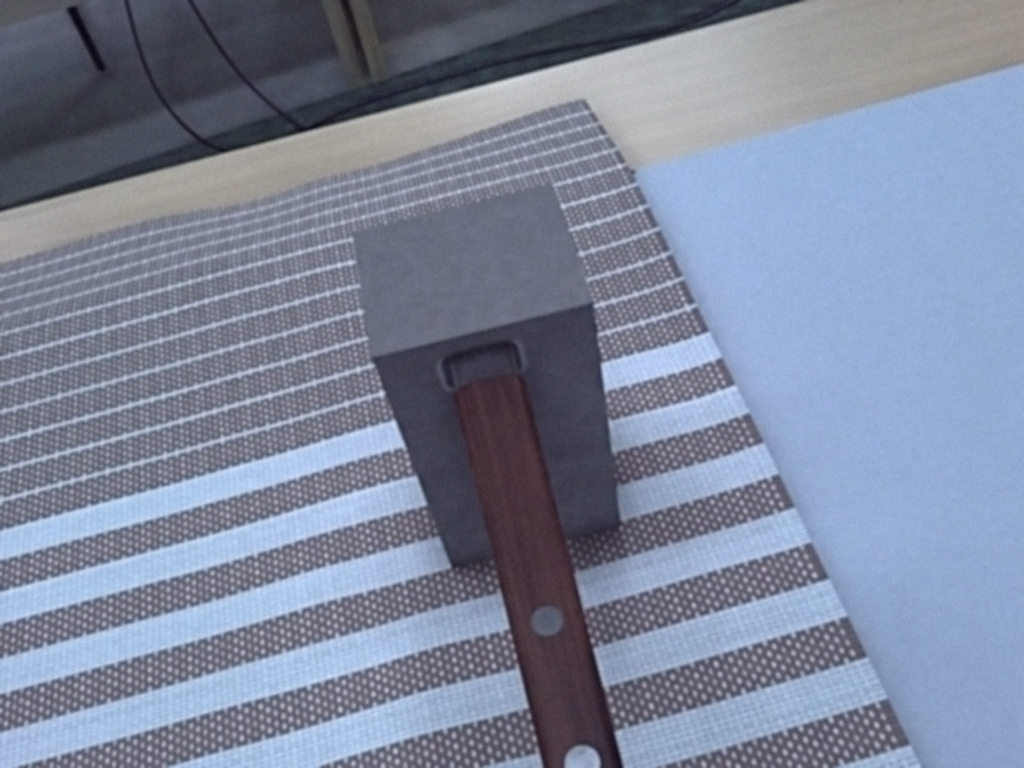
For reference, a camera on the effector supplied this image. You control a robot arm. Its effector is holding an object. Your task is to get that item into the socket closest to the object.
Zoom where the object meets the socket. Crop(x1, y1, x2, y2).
crop(370, 290, 670, 590)
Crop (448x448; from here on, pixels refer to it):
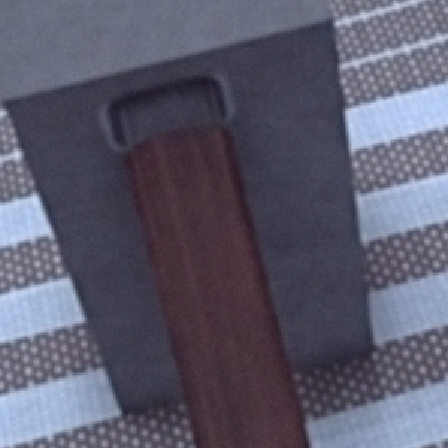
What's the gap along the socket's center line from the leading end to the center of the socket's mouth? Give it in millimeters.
3 mm
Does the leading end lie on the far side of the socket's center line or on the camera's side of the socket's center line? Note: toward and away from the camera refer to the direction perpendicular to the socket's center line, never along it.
far side
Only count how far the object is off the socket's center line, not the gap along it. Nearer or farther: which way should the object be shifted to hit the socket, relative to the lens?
Nearer
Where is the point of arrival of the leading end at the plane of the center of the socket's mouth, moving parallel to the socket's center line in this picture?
(174, 133)
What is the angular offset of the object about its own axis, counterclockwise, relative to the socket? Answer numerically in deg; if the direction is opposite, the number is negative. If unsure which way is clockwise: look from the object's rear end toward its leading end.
-1
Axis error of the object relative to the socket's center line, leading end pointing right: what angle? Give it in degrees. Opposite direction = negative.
0
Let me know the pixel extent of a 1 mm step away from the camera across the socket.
4.5
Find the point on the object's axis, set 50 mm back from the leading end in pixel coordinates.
(249, 435)
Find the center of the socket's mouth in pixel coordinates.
(166, 112)
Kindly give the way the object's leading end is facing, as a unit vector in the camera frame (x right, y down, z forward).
[-0.20, -0.74, 0.64]
